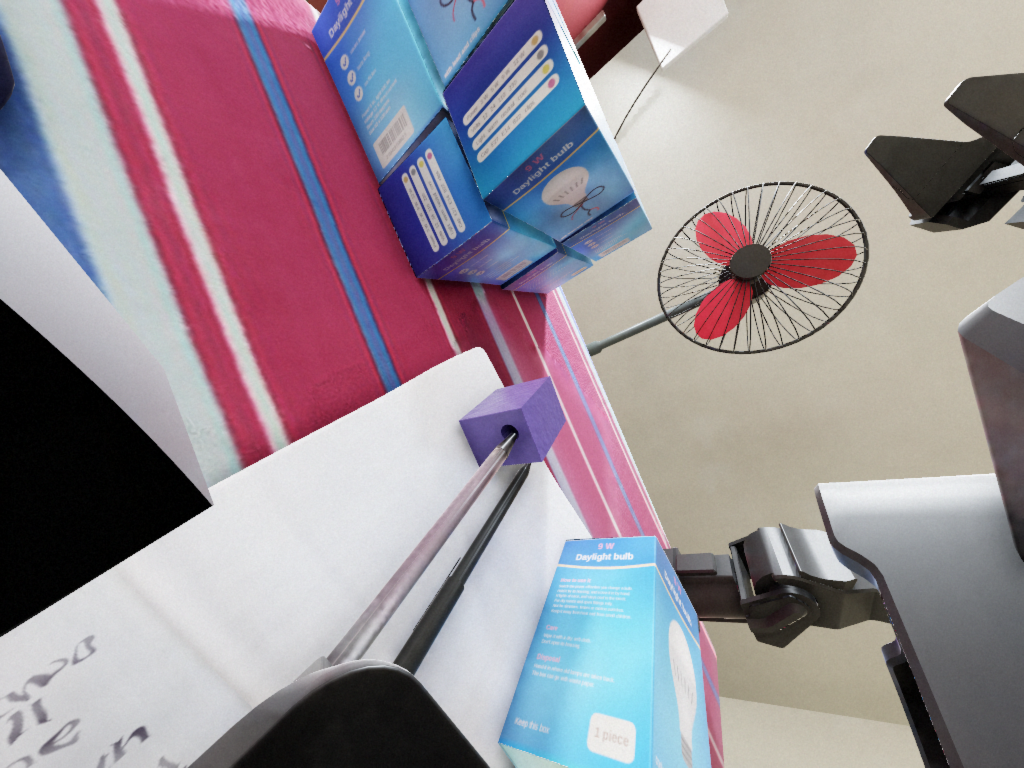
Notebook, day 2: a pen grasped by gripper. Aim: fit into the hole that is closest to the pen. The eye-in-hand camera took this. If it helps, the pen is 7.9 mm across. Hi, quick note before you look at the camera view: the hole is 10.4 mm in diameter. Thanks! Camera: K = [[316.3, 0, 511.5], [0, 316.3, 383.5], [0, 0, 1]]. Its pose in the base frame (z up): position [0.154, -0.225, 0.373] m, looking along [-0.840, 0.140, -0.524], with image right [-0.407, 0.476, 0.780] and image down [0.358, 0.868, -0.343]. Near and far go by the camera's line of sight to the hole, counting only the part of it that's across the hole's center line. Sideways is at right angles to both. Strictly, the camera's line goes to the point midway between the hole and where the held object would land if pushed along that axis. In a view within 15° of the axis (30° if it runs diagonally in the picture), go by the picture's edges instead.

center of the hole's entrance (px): (509, 433)
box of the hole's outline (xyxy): [501, 424, 518, 441]
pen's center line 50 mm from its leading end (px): (463, 502)
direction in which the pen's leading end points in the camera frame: [0.42, -0.41, 0.81]
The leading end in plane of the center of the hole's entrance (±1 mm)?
yes
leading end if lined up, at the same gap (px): (509, 434)
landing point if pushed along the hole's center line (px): (515, 434)
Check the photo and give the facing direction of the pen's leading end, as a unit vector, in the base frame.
[-1.00, -0.05, 0.05]
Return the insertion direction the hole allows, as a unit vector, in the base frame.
[-1.00, 0.00, 0.00]
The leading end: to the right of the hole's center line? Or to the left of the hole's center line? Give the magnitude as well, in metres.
right, 0.0026 m
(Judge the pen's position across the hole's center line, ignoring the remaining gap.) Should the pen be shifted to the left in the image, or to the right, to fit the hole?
It should be shifted to the left.
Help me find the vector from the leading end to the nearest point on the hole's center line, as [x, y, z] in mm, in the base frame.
[0.0, -1.4, -2.9]
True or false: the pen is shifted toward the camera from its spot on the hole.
True
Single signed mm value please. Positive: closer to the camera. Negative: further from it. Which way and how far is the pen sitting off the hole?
2.0
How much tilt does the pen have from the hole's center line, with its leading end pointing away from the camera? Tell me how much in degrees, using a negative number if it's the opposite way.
-4
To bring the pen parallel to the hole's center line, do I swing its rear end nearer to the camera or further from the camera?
nearer
